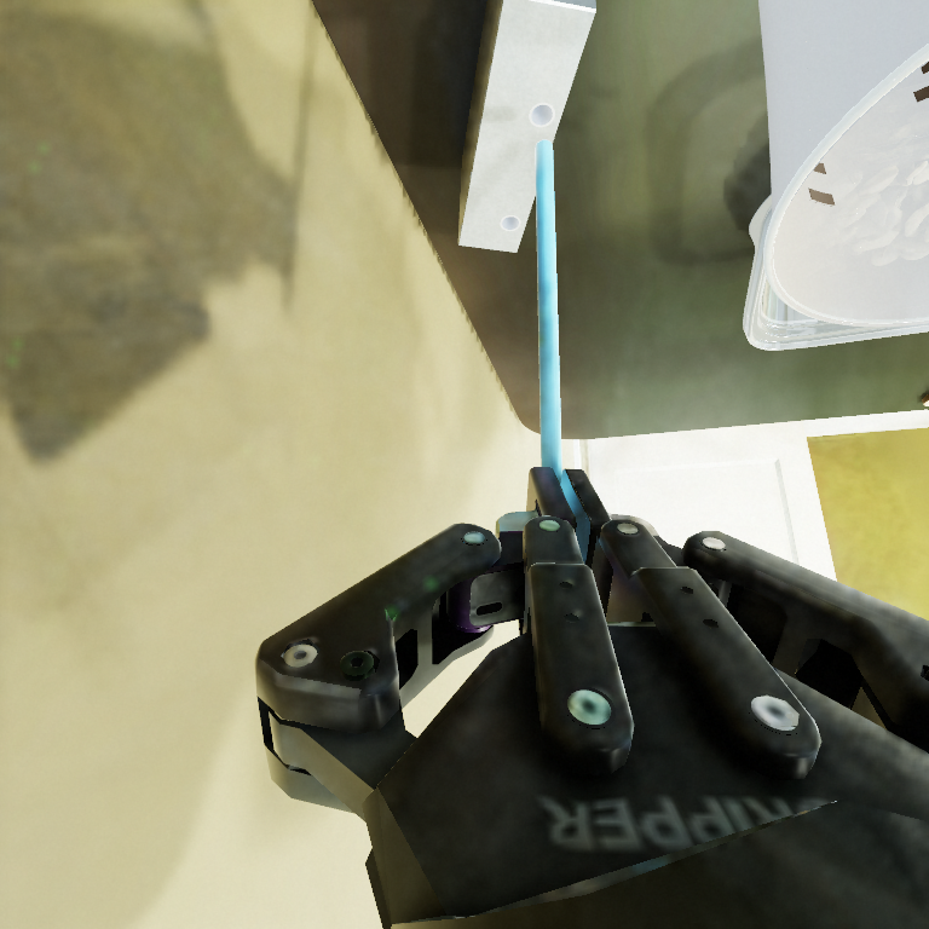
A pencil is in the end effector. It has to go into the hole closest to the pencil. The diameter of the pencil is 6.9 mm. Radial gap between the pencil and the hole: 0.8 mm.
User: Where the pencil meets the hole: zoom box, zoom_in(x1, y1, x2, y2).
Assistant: zoom_in(480, 80, 620, 220)
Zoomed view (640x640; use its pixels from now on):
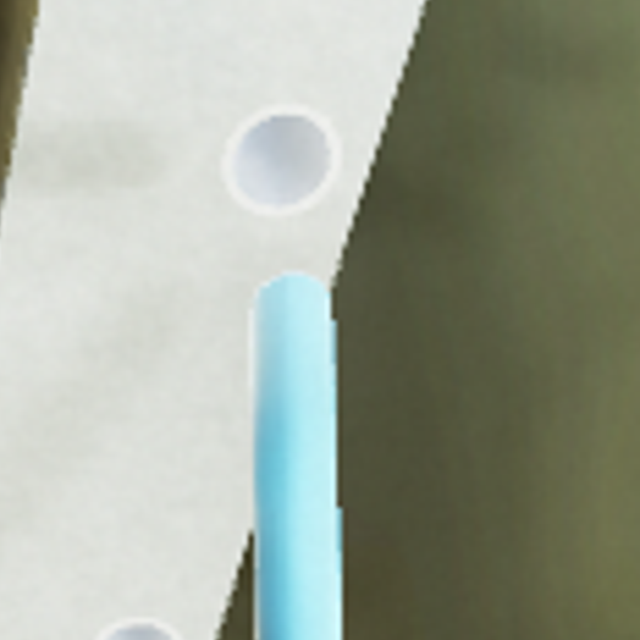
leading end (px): [290, 299]
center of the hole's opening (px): [281, 161]
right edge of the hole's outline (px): [330, 154]
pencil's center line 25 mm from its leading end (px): [296, 544]
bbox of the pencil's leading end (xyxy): [249, 265, 331, 332]
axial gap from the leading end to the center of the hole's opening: 17 mm

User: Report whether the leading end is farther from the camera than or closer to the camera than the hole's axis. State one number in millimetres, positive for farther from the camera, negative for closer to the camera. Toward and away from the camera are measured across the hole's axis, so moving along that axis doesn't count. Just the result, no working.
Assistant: 0

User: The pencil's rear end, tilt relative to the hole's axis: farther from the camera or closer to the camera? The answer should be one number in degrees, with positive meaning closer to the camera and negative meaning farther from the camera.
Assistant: -6
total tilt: 6°
